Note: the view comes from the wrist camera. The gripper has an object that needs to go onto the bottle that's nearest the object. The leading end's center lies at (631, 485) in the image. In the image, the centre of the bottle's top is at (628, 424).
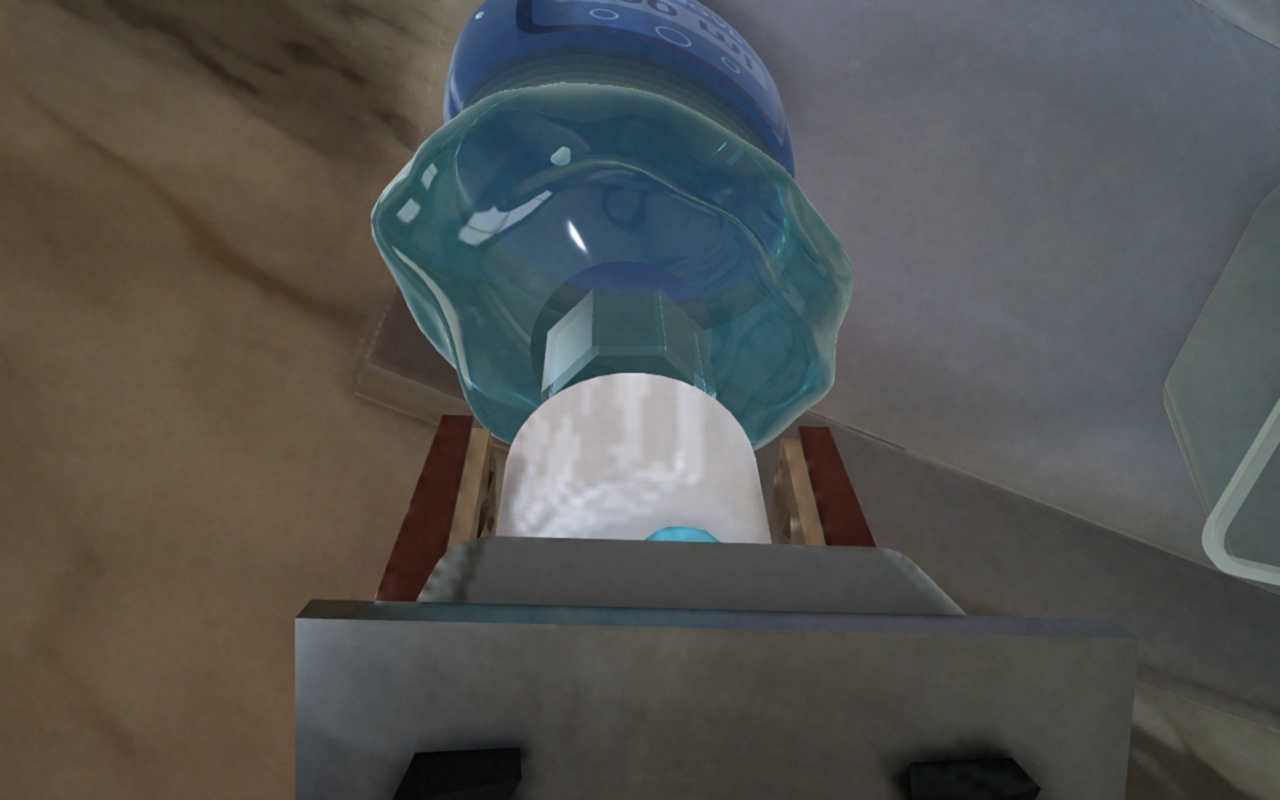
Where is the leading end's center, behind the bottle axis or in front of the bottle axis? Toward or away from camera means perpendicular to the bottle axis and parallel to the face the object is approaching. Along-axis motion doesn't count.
in front
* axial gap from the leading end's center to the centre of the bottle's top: 19.4 mm
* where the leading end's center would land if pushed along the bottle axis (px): (628, 410)
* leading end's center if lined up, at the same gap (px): (631, 500)
